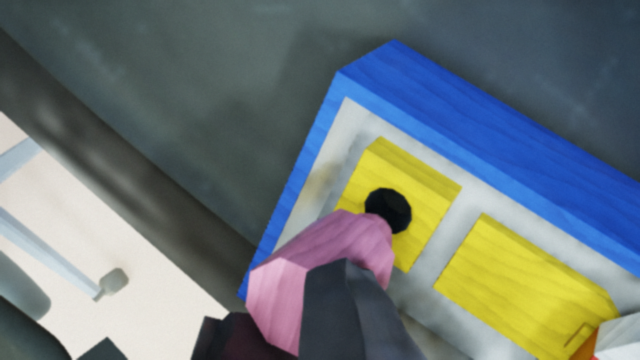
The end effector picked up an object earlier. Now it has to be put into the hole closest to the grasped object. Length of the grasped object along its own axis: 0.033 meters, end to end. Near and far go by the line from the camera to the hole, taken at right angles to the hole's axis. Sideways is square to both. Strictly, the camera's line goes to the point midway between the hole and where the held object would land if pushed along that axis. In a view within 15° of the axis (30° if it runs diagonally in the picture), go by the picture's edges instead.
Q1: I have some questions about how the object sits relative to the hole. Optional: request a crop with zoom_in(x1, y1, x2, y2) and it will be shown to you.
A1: zoom_in(330, 110, 520, 300)
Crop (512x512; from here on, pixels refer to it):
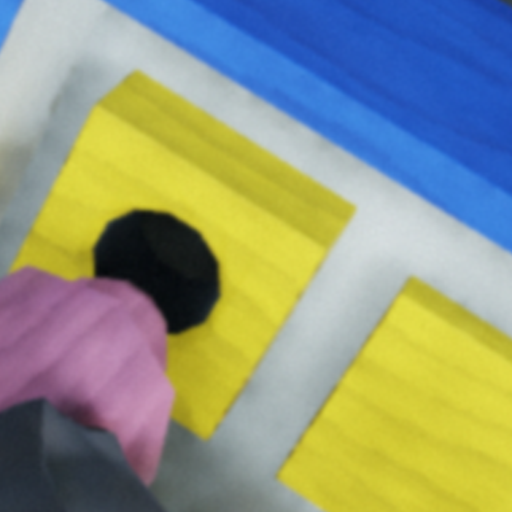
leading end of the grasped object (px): x=118, y=327
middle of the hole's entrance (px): x=151, y=277
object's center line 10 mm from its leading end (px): x=61, y=381
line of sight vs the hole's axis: 33°
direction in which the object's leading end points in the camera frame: [0.47, -0.32, 0.82]
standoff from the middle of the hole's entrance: 16.1 mm
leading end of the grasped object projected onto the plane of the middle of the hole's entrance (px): x=193, y=242
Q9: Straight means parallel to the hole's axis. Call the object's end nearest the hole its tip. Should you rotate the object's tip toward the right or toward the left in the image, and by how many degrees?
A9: Toward the left, 3°
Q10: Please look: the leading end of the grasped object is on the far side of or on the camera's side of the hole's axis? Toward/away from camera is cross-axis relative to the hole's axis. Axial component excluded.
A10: camera's side
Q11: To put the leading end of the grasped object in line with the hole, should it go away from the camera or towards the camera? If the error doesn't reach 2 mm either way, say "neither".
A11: away
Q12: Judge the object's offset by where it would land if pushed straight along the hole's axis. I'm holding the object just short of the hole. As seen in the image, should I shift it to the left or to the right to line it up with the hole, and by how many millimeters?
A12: To the left, 0.7 mm
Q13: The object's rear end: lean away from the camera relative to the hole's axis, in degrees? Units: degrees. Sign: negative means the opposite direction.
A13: -1
